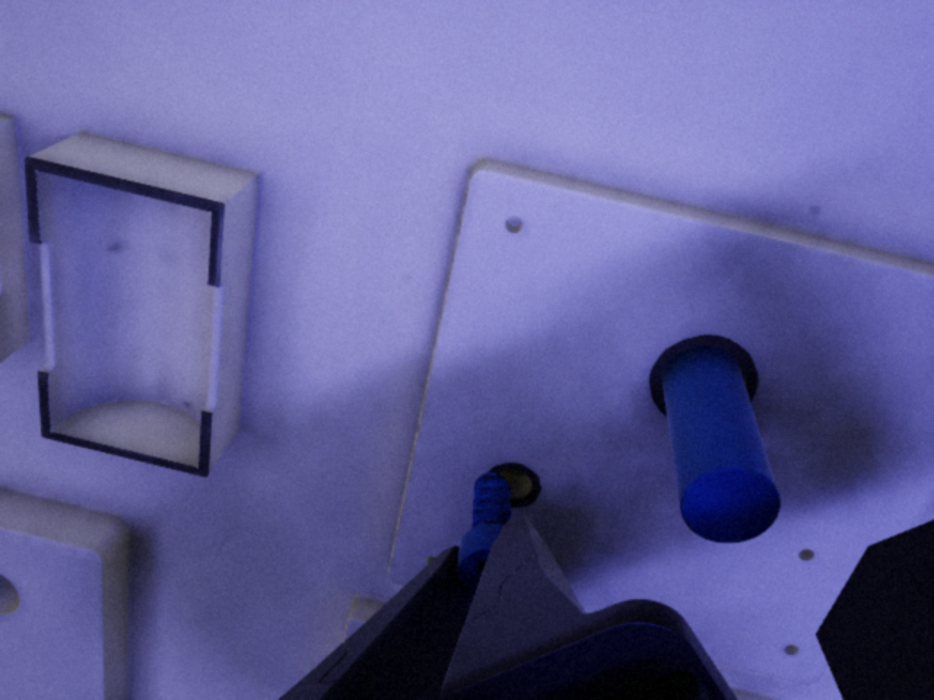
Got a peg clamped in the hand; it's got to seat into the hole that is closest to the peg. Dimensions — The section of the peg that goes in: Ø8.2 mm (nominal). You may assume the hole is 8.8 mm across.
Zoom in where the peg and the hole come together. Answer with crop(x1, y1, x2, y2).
crop(430, 420, 590, 580)
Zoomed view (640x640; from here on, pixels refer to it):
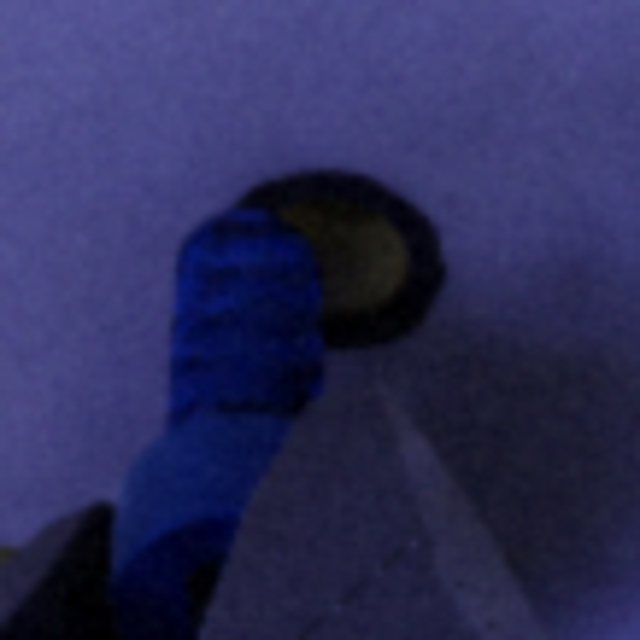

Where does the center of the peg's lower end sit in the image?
(249, 269)

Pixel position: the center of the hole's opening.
(331, 260)

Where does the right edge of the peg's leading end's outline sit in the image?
(322, 277)

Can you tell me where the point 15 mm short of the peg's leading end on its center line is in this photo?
(245, 440)

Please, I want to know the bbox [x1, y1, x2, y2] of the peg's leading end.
[175, 209, 323, 328]

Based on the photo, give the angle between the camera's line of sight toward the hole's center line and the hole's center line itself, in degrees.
37

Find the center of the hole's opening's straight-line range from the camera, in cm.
19.7 cm

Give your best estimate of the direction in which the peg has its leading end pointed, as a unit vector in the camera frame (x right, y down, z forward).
[0.04, -0.46, 0.89]

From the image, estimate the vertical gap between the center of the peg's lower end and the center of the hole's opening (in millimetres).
3

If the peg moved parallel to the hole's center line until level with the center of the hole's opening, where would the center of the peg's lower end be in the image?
(255, 233)

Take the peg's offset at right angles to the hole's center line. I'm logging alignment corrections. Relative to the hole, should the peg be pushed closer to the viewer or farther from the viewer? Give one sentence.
It should be pushed farther from the viewer.

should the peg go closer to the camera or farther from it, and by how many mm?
farther from the camera, 1 mm
